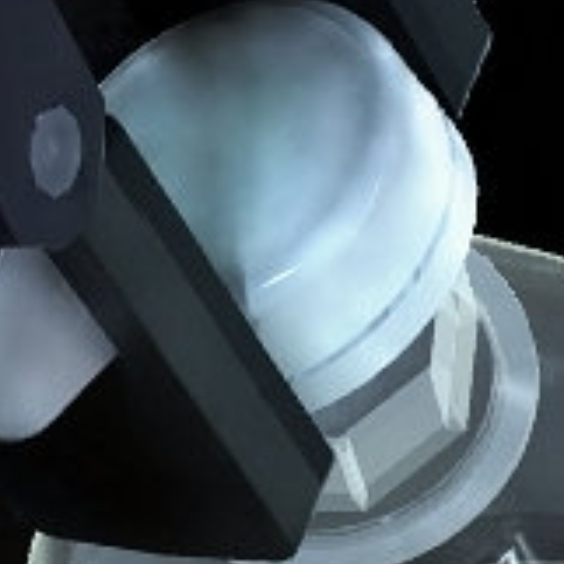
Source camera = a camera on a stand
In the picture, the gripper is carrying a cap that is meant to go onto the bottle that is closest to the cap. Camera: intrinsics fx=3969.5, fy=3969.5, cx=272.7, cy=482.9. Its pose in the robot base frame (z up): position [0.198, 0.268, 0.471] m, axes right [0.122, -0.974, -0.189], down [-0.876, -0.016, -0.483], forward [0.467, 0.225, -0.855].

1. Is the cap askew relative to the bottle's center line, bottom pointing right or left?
Right

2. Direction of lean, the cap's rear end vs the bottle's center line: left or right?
Left
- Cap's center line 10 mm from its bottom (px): (219, 166)
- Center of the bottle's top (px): (297, 313)

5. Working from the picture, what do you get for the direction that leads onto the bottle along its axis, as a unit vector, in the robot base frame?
[0.00, 0.00, -1.00]

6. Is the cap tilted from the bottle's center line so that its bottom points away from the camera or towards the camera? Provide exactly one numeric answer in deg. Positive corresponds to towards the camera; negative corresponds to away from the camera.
13

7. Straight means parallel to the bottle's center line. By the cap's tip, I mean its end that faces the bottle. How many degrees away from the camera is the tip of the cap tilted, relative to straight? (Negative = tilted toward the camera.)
-13°
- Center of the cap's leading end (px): (289, 259)
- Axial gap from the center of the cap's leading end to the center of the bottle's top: 5.2 mm

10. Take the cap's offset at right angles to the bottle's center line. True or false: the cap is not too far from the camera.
False

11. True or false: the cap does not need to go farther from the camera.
True
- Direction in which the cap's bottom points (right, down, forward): [0.45, 0.56, 0.70]

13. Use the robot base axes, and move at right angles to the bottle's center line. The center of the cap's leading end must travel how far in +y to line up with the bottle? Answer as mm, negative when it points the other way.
0.3
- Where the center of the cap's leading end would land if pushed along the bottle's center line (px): (303, 300)
